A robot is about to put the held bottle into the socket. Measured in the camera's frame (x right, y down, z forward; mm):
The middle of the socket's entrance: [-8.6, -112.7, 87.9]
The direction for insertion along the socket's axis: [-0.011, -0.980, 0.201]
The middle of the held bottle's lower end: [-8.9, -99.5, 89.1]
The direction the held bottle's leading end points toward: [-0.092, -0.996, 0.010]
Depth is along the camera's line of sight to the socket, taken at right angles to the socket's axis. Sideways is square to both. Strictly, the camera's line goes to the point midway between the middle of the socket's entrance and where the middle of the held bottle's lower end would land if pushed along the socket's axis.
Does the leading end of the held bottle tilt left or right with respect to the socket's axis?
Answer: left

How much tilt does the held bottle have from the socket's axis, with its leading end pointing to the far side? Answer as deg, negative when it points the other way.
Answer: -10

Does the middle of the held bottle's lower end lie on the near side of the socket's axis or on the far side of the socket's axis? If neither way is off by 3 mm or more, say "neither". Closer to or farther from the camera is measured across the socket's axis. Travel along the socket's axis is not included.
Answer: far side
